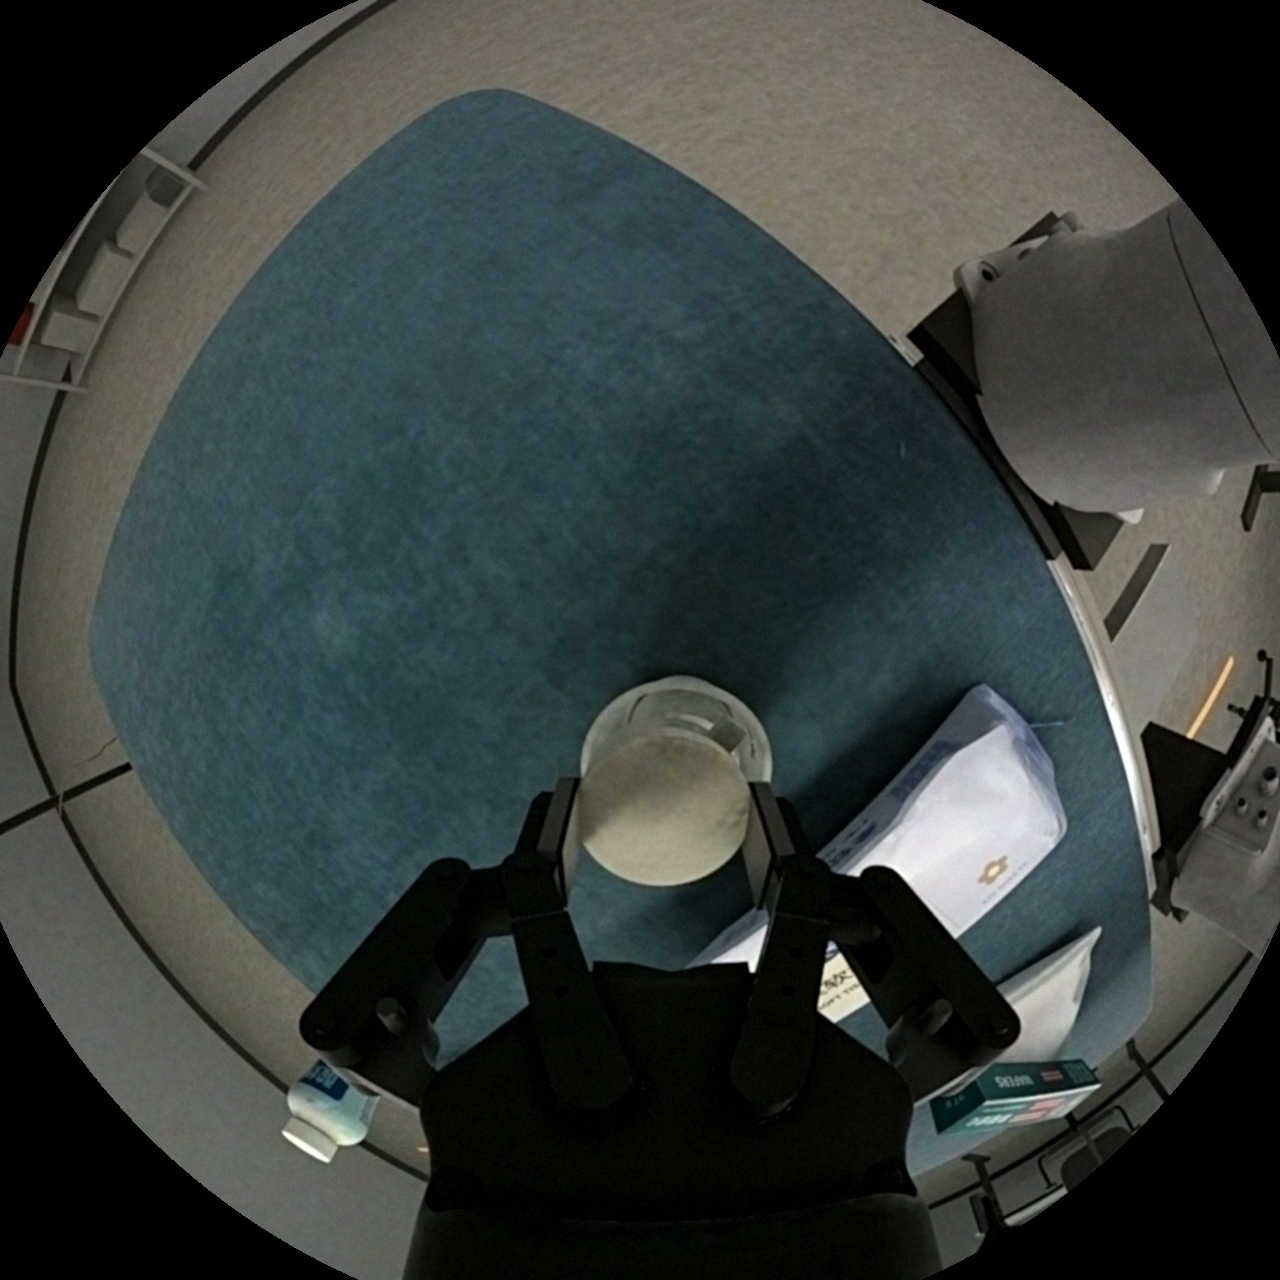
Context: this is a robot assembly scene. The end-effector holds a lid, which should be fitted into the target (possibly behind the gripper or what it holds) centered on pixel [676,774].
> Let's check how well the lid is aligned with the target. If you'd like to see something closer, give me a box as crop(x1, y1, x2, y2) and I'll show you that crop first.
crop(470, 610, 790, 930)
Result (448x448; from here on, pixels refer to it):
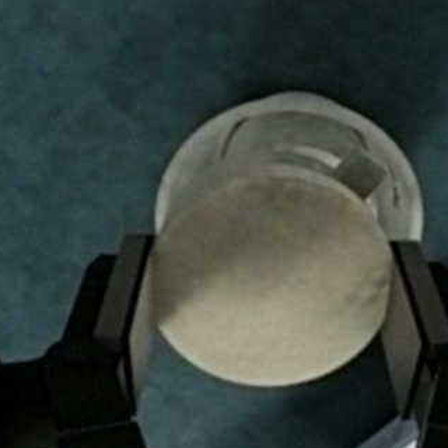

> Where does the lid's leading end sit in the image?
(268, 251)

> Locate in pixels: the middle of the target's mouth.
(288, 230)

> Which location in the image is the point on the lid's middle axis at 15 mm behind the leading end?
(270, 281)

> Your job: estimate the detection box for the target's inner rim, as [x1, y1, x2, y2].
[166, 111, 411, 332]

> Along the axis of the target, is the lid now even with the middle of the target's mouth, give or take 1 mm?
no

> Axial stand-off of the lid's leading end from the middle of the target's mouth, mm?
19.7 mm

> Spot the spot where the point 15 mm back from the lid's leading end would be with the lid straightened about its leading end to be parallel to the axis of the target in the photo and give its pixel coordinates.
(266, 281)

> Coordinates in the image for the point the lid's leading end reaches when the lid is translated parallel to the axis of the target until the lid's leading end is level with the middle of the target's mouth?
(271, 219)

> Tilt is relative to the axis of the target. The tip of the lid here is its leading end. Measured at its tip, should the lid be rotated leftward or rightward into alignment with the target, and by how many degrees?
Rightward, 4°

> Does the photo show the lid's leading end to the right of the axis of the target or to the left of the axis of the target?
left

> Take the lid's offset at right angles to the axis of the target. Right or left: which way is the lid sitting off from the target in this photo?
left

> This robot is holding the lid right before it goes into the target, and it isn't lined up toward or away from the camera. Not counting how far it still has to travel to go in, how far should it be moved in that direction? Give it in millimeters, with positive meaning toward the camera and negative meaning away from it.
-3.0 mm

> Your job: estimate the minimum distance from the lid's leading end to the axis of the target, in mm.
5.6 mm
